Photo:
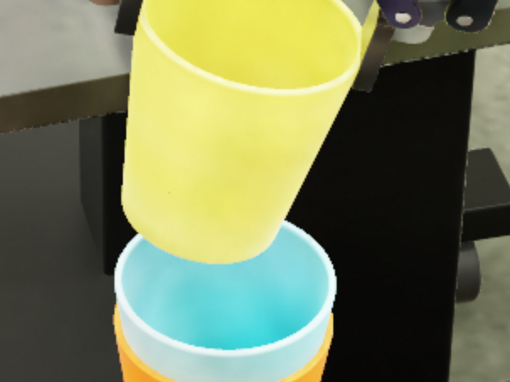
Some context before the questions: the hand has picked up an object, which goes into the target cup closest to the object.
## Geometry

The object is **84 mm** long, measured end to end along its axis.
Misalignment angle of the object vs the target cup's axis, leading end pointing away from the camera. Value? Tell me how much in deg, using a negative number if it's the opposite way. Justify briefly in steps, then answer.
If it were straight, the object would be seen about 50° from end-on
It's seen about 53° from end-on
Its rear end leans 53 - 50 = 3° away from the camera, so its leading end points towards the camera
Answer: -3
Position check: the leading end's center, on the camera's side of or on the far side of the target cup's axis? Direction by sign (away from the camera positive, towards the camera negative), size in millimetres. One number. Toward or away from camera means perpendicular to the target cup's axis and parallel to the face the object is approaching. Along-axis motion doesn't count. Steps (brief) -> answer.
Leading end at (198, 215), target cup at (225, 278)
Gap along the axis ≈ 25.4 mm
Pushed straight in, it lands at (197, 269)
Its miss has a component of 8.0 px away from the camera
Scale that way ≈ 1.86 px/mm
Offset = 8.0 / 1.86 = 4.3 mm
Answer: +4.3
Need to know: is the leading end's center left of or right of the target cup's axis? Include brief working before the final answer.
Leading end at (198, 215), target cup at (225, 278)
Gap along the axis ≈ 25.4 mm
Pushed straight in, it lands at (197, 269)
Its miss has a component of 28.3 px left
Scale that way ≈ 2.82 px/mm
Offset = 28.3 / 2.82 = 10.0 mm
Answer: left
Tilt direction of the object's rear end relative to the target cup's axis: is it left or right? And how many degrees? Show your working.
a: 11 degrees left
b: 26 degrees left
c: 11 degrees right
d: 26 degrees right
Leading end at (198, 215)
50 mm back along its center line: (229, 101)
If it were straight, that would be at (201, 102)
The difference has a component of 27.9 px right
At about 2.93 px/mm, that's 27.9 / 2.93 = 9.5 mm
Its rear end leans asin(9.5 / 50) = 11° that way, so its leading end points left
Answer: c
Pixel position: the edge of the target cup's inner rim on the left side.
(120, 275)
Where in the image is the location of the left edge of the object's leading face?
(121, 200)
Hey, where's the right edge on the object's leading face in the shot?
(275, 229)
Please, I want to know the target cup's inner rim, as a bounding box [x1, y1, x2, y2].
[122, 212, 328, 348]
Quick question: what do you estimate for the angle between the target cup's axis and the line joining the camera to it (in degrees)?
49 degrees
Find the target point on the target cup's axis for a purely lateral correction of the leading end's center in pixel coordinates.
(227, 223)
